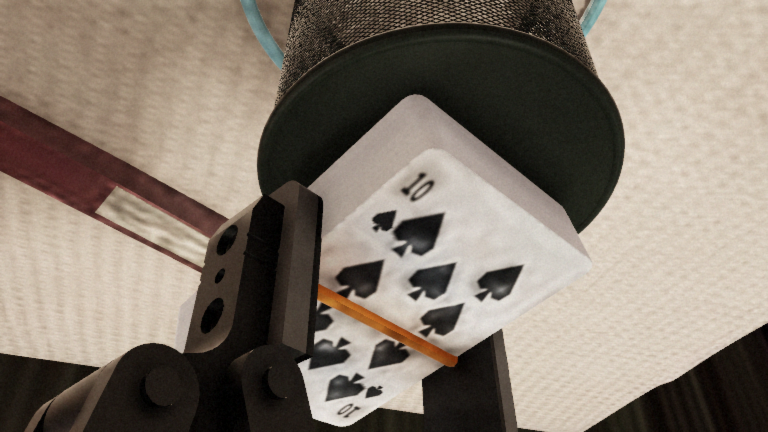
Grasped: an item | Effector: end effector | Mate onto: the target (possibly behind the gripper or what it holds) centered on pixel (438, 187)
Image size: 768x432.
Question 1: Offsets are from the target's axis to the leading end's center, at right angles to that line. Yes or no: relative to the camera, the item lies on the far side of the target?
Yes
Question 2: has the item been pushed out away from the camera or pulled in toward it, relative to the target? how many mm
pushed out away from the camera, 15.5 mm
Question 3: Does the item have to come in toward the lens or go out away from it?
in
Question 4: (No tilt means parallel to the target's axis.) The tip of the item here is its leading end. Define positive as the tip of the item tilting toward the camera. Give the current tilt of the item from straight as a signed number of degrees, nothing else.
-5.9
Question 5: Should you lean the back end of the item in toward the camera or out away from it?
away
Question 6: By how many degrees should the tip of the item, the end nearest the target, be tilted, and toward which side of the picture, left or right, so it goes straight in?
8.0° to the right
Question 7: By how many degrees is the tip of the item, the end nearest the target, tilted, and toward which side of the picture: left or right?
8.0° to the left
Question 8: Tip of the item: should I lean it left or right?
Right.
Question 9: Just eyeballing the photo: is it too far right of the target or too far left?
It's too far left.
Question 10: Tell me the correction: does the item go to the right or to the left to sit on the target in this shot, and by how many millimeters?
To the right, 17.7 millimeters
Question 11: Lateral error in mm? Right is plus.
-17.7 mm
